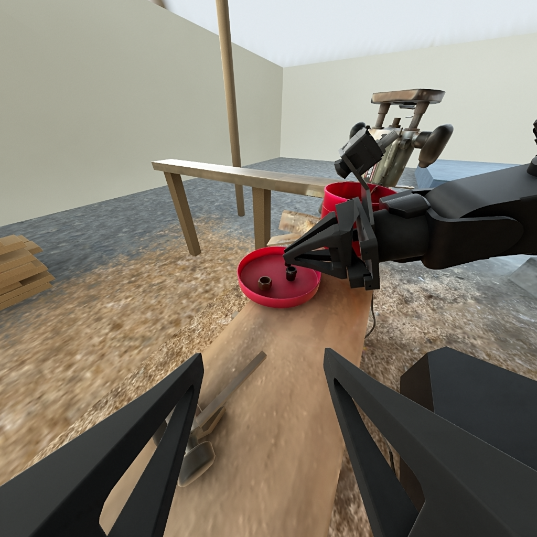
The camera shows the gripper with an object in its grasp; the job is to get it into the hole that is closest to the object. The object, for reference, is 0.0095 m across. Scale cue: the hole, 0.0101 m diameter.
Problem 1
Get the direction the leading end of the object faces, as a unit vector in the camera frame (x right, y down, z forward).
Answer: [-0.13, 0.70, 0.70]
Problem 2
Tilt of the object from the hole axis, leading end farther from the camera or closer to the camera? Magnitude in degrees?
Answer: Can't tell exactly from this view: somewhere between 30.0° closer and 14.0° farther. A closer look or another angle would help.
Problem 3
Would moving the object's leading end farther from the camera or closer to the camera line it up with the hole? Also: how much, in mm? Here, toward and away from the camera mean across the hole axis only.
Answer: Can't tell exactly from this view: somewhere between 13.0 mm closer and 3.0 mm closer. I'd look again from closer, or from another side.
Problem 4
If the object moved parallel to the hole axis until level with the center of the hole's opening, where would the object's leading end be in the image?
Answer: (287,266)
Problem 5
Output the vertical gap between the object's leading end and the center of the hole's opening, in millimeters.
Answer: 2.4 mm
